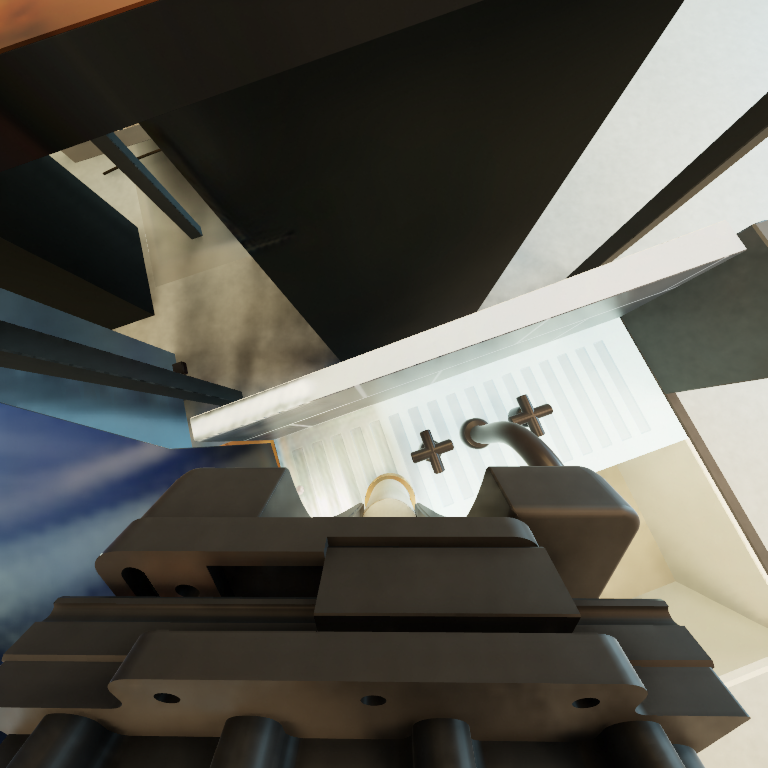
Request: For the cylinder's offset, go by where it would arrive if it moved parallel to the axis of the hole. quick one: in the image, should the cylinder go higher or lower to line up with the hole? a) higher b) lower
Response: b

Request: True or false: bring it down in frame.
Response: True

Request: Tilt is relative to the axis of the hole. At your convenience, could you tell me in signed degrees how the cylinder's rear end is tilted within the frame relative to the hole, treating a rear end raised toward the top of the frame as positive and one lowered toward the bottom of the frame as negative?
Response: +2.6°

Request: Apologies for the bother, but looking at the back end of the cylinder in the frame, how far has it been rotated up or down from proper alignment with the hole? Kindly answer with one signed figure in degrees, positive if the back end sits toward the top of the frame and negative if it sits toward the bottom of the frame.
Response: +2.6°
